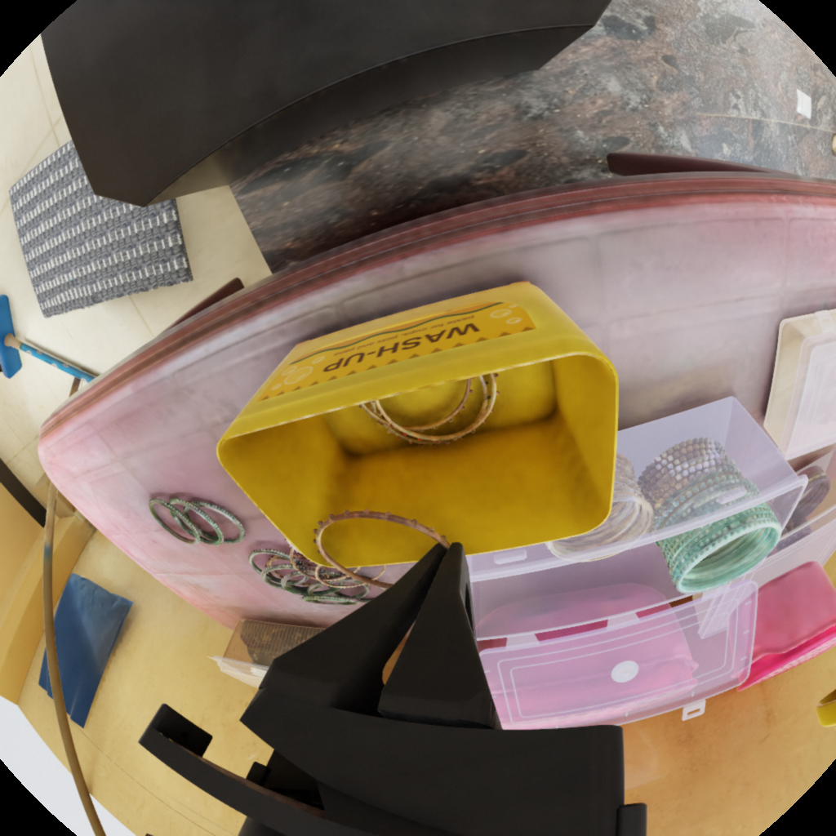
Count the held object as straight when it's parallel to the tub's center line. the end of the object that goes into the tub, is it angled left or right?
right

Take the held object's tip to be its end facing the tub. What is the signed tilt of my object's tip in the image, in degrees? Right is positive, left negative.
6°

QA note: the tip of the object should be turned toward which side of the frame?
Left

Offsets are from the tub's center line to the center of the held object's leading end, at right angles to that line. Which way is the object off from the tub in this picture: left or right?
left

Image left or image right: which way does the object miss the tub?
Image left

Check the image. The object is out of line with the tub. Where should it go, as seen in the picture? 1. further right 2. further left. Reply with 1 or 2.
1

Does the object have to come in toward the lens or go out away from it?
in
